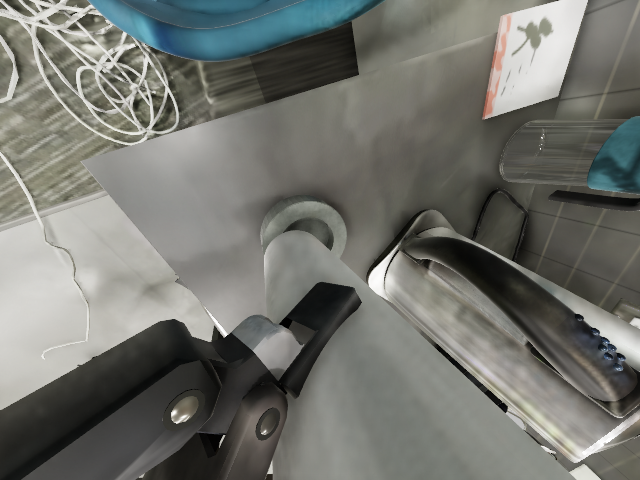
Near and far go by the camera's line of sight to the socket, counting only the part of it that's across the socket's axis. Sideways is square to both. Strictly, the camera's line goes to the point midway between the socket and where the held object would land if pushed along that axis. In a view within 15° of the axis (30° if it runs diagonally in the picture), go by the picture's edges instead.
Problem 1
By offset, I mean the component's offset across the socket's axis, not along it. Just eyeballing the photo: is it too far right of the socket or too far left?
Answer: It's too far left.
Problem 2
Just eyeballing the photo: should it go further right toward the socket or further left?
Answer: It should go further right.
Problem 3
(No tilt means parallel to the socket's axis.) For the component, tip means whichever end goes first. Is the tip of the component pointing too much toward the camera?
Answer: No
